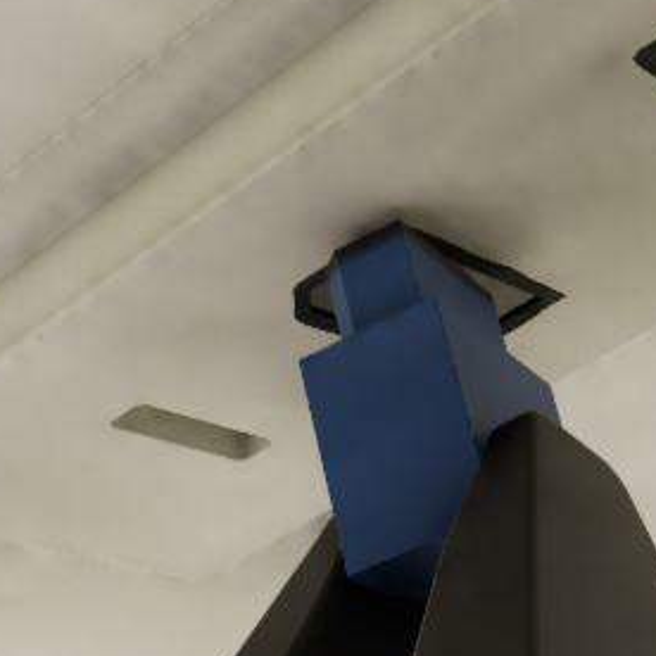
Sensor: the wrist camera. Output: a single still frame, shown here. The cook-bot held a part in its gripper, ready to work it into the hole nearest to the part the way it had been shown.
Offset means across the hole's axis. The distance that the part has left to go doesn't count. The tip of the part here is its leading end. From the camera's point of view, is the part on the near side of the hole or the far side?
The near side.
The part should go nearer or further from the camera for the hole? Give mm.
Further, 7.9 mm.
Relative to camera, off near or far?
Near
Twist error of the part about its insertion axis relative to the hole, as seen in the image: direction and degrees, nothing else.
clockwise 13.7°
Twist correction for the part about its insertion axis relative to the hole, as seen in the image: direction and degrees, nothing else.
counterclockwise 13.7°
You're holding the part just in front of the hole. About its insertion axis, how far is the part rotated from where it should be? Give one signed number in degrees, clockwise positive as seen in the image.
+13.7°
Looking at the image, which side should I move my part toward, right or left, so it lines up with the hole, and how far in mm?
Right, 0.8 mm
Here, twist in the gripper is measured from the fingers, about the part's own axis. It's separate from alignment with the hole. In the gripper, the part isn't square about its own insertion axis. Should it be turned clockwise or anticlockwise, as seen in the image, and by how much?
anticlockwise, 13.1°
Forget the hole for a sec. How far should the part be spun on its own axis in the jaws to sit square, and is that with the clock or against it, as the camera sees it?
13.1 degrees against the clock
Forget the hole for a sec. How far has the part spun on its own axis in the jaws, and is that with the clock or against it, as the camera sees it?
13.1 degrees with the clock
